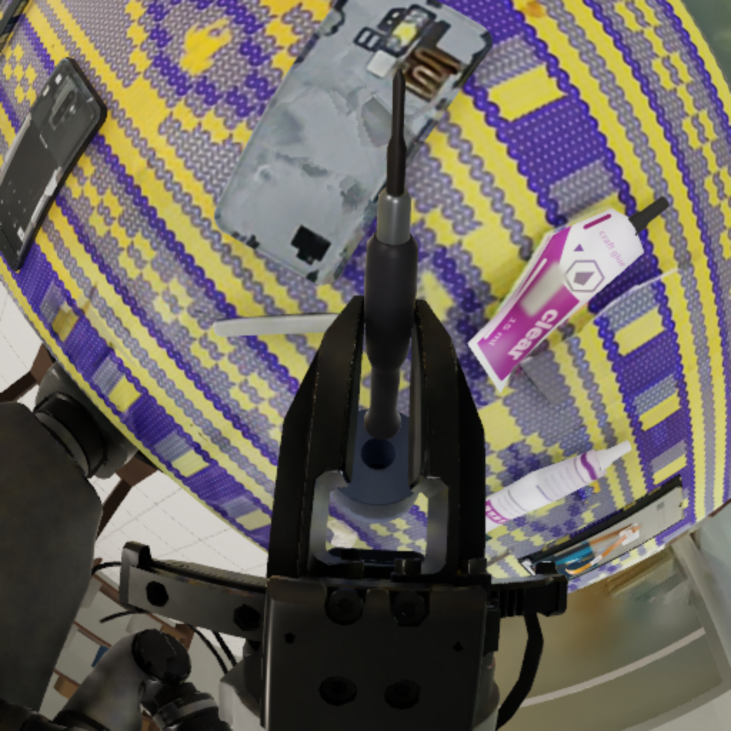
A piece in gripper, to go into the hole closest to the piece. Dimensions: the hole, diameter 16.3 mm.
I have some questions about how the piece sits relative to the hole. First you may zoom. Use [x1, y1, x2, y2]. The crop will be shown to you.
[300, 310, 500, 510]
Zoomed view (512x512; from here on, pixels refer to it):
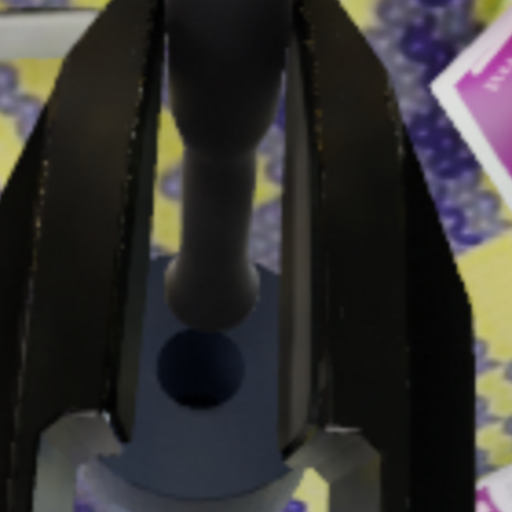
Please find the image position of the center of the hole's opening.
(200, 367)
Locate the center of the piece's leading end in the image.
(211, 292)
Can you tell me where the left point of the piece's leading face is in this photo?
(164, 288)
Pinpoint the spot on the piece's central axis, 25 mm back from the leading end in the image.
(216, 210)
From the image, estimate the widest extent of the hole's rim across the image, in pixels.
90
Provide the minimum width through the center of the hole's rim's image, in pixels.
81
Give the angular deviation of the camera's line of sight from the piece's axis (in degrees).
28
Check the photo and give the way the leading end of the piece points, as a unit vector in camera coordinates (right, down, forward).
[0.01, 0.61, 0.79]
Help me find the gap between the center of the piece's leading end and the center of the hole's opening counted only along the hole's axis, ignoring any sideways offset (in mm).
21.2
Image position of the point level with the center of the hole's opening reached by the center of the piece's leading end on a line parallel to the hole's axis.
(206, 346)
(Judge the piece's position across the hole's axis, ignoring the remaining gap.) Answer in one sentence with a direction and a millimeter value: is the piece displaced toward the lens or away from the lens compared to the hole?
It is displaced 4.5 mm away from the lens.
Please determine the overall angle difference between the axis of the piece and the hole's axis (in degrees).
1
